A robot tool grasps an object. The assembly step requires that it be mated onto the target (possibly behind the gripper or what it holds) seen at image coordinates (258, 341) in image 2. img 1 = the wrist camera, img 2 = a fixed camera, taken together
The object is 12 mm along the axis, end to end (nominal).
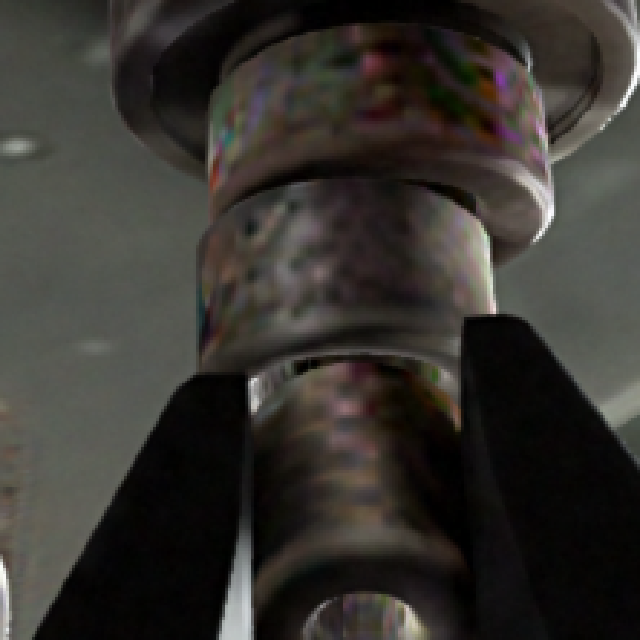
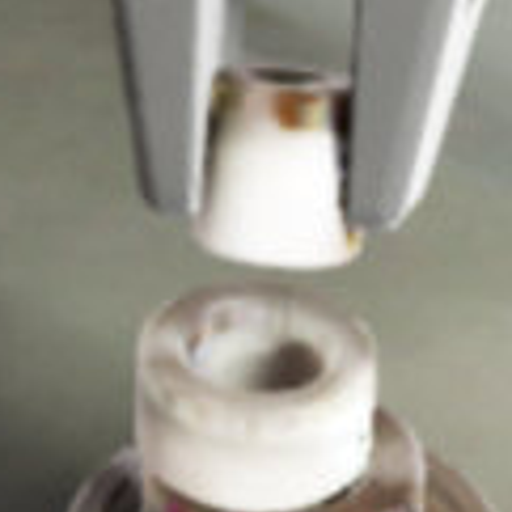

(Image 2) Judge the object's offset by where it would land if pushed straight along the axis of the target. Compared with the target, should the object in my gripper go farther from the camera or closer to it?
It should go closer to the camera.
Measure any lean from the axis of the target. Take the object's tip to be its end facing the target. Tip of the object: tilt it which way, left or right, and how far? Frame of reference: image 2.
3° to the right
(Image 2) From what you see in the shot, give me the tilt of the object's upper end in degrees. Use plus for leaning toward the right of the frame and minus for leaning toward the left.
3°
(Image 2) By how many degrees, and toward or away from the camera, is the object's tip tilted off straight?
25 degrees, toward the camera.
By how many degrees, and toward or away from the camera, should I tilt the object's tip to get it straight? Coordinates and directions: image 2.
25 degrees, away from the camera.
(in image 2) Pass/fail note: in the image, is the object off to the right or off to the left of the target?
Off to the right
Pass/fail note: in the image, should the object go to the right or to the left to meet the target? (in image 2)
To the left
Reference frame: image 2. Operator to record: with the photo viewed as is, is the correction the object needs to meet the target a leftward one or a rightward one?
Leftward
